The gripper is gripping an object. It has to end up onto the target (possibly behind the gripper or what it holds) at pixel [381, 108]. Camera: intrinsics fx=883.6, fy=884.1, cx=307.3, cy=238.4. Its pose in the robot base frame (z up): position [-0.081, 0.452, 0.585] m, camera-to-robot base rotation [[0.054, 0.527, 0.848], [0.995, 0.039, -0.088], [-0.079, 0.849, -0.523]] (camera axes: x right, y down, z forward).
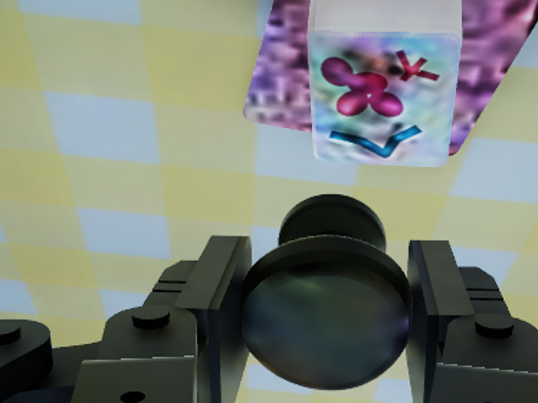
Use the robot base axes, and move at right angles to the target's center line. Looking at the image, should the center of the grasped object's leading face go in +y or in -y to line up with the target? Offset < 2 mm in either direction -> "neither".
+y

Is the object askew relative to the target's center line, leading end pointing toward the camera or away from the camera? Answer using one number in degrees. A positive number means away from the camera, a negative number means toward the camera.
23

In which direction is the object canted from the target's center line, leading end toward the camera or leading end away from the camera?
Away

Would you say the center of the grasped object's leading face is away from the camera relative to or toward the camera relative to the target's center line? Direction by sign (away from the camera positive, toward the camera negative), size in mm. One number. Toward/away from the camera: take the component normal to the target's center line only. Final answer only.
2.4

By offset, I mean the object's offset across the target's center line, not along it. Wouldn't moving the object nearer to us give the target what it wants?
Yes

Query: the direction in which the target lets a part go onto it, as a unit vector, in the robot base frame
[0.00, 0.00, -1.00]

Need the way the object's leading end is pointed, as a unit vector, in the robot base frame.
[0.40, -0.04, -0.92]

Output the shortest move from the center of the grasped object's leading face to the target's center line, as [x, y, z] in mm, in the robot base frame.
[-2.0, 8.3, 0.0]
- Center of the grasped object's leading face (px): (332, 237)
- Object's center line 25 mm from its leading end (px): (328, 320)
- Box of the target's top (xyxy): [304, 34, 463, 170]
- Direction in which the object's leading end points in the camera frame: [0.05, -0.57, 0.82]
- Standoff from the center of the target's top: 31.2 mm
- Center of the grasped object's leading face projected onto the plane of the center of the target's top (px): (342, 113)
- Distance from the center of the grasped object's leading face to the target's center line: 8.5 mm
